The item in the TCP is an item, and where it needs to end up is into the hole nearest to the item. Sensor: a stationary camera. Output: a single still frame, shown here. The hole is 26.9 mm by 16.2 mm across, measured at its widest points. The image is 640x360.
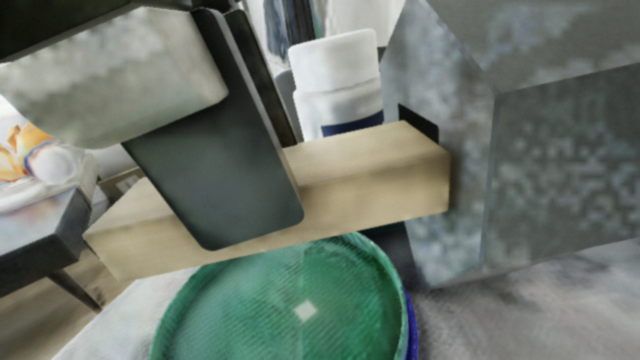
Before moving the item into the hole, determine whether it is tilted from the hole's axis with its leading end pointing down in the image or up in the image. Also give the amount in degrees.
0 degrees

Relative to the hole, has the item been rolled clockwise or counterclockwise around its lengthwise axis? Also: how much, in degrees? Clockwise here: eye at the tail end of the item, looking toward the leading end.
1 degree clockwise

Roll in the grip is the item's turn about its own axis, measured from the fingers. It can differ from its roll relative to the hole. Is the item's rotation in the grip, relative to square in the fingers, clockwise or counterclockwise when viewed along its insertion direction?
Counterclockwise

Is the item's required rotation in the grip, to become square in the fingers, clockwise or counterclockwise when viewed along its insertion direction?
Clockwise

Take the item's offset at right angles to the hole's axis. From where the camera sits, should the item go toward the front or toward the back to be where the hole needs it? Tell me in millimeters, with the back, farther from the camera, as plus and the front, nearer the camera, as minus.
+8 mm

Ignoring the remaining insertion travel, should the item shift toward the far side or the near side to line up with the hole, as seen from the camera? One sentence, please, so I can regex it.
It should shift toward the far side.

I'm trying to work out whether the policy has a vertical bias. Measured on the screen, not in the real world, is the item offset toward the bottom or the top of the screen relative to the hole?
Bottom

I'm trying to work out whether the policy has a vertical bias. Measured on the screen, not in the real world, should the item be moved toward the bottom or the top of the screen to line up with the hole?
Top

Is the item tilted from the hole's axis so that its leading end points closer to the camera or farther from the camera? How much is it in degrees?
1 degree farther

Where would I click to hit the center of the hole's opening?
(415, 140)

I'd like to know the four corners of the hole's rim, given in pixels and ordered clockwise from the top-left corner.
(397, 102), (438, 126), (438, 187), (401, 150)

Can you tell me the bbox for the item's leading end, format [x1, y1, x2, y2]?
[404, 119, 452, 211]

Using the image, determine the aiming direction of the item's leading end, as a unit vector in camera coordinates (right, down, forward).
[0.98, -0.22, 0.00]

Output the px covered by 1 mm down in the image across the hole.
3.5

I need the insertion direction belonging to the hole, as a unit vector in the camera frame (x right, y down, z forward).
[0.98, -0.22, -0.02]

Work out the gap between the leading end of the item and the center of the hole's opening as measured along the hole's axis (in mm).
2

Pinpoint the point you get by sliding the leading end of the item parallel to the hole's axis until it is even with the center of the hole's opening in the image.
(431, 158)
